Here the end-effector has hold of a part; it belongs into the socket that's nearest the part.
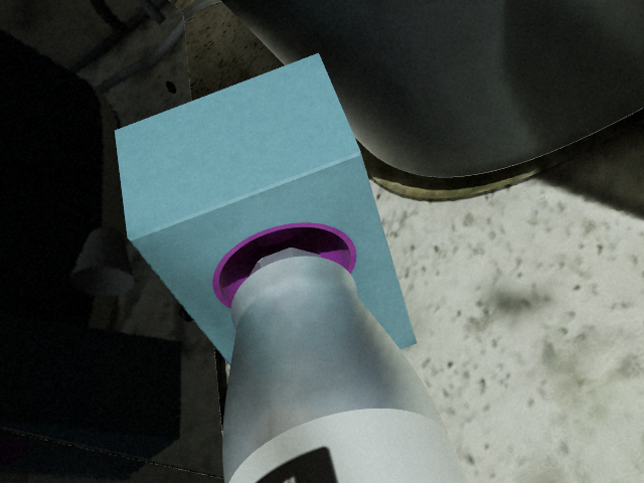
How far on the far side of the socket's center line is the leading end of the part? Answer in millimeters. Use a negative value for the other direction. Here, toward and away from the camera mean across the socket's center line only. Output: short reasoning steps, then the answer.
Leading end at (287, 279), socket at (285, 272)
Gap along the axis ≈ 5.7 mm
Pushed straight in, it lands at (283, 264)
Its miss has a component of 8.2 px towards the camera
Scale that way ≈ 1.96 px/mm
Offset = 8.2 / 1.96 = 4.2 mm
Answer: -4.2
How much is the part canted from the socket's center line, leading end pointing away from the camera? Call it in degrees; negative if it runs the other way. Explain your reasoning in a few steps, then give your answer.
If it were straight, the part would be seen about 55° from end-on
It's seen about 45° from end-on
Its rear end leans 55 - 45 = 10° towards the camera, so its leading end points away from the camera
Answer: 10
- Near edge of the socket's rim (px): (274, 231)
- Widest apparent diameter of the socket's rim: 135 px
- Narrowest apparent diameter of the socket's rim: 79 px
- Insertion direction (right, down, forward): [-0.26, -0.75, 0.61]
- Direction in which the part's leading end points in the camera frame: [-0.22, -0.64, 0.74]
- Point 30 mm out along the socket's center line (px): (310, 356)
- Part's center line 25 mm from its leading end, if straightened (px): (308, 351)
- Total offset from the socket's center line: 4.2 mm
